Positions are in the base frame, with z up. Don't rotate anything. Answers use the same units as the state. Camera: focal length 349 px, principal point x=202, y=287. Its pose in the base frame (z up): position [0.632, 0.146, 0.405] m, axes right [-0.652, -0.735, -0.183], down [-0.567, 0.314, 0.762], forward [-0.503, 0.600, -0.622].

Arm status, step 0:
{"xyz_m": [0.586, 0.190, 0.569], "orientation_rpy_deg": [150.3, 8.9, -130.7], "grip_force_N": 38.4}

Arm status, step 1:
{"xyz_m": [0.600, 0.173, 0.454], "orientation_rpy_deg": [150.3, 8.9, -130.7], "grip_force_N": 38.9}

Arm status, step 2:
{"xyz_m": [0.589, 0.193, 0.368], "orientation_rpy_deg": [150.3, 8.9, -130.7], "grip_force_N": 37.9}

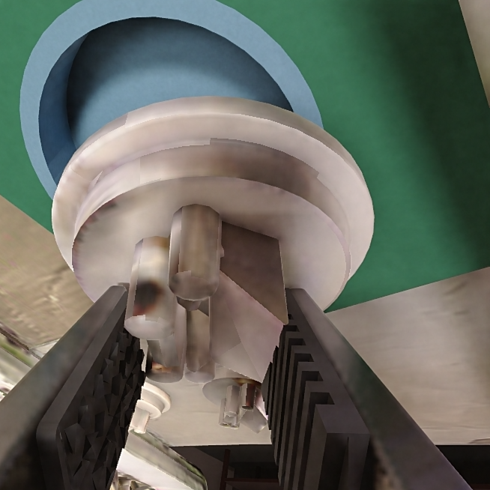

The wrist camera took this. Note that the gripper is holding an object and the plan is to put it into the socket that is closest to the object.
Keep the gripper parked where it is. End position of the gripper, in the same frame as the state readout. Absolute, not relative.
[0.589, 0.193, 0.368]
